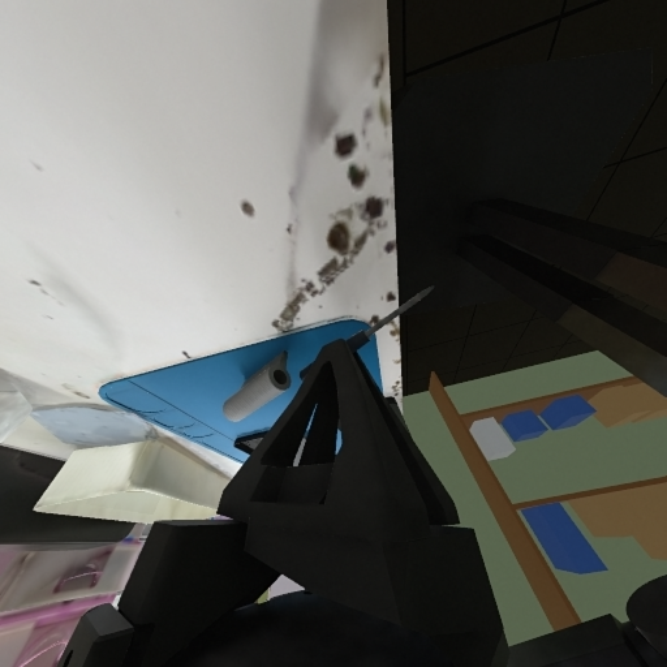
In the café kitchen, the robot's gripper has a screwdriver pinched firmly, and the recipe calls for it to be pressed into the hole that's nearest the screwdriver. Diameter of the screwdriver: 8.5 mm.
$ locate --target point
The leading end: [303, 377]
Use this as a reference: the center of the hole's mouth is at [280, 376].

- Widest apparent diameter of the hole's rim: 17 px
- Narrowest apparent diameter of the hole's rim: 12 px
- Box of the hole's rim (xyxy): [273, 369, 286, 384]
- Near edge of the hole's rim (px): [275, 380]
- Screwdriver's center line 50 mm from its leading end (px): [372, 331]
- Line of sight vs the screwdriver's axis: 58°
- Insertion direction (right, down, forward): [-0.75, 0.54, 0.38]
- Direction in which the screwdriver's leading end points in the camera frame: [-0.77, 0.55, 0.31]
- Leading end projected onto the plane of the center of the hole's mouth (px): [293, 383]
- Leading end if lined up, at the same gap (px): [289, 370]

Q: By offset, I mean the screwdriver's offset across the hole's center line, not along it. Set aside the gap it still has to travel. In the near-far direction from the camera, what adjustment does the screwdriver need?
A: Move it nearer the camera.

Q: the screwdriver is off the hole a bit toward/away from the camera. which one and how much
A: away, 6.9 mm

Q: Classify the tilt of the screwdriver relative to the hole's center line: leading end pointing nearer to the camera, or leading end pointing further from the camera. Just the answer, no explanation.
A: Nearer

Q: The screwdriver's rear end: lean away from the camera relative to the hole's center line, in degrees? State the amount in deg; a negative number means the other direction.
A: 5
